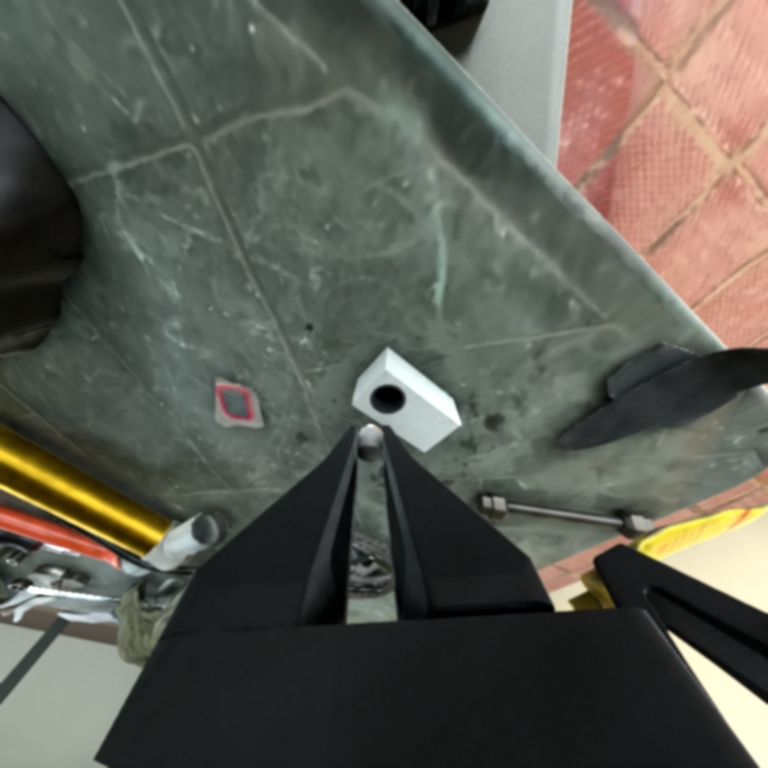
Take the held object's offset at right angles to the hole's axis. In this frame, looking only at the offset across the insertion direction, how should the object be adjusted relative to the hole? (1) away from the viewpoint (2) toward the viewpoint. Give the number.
2
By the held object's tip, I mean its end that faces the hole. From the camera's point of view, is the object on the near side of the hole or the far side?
The far side.
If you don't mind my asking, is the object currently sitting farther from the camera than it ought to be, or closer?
farther
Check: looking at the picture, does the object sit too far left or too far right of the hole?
Too far left
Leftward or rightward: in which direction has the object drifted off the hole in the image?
Leftward
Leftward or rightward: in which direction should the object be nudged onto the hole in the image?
Rightward
